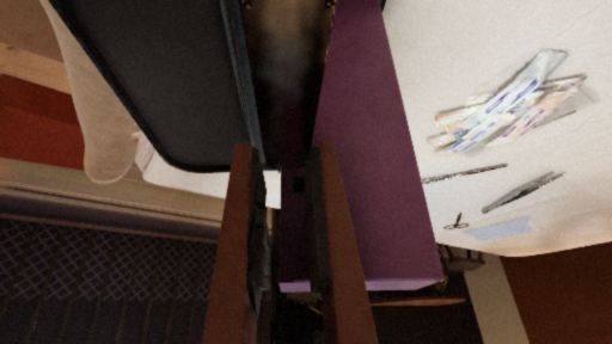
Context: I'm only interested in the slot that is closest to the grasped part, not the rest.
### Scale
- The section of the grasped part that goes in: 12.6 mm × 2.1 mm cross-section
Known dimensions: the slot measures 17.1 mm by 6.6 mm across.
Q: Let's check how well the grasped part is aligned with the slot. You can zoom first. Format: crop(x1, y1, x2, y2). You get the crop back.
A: crop(180, 30, 370, 220)
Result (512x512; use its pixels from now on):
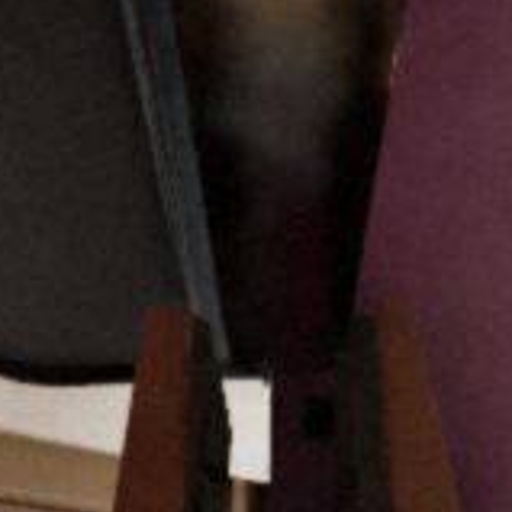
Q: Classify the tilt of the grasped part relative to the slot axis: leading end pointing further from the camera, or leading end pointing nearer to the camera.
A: further
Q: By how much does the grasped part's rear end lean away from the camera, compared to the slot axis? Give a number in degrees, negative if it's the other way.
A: -12
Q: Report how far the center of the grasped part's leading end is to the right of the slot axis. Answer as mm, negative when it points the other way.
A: -11
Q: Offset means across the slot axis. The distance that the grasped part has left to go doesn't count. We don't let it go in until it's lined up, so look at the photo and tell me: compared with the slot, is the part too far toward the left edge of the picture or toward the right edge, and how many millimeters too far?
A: Toward the left edge, 11 mm
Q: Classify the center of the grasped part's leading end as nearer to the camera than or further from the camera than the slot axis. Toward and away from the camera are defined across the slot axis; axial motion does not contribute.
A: nearer
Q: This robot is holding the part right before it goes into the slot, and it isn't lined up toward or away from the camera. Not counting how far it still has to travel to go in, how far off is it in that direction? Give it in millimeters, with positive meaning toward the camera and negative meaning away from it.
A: +1 mm
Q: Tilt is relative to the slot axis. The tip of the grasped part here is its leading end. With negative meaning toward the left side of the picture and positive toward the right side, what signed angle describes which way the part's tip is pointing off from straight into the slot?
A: -2°
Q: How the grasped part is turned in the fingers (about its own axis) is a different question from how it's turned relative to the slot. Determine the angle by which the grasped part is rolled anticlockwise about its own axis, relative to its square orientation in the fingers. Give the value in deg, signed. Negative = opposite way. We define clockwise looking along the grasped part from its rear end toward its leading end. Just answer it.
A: 0
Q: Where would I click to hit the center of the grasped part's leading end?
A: (286, 368)
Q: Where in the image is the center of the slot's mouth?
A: (367, 418)
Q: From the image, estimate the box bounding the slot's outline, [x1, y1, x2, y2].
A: [304, 396, 431, 440]
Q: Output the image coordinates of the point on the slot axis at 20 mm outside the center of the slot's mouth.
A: (380, 341)
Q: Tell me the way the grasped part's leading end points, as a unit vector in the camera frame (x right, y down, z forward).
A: [-0.06, 0.28, 0.96]
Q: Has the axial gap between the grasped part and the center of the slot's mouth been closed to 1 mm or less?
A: no
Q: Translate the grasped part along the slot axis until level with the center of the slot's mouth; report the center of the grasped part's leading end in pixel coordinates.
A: (288, 419)
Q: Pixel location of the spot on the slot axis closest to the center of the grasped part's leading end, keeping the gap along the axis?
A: (375, 367)
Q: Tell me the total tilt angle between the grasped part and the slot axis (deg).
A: 12 degrees
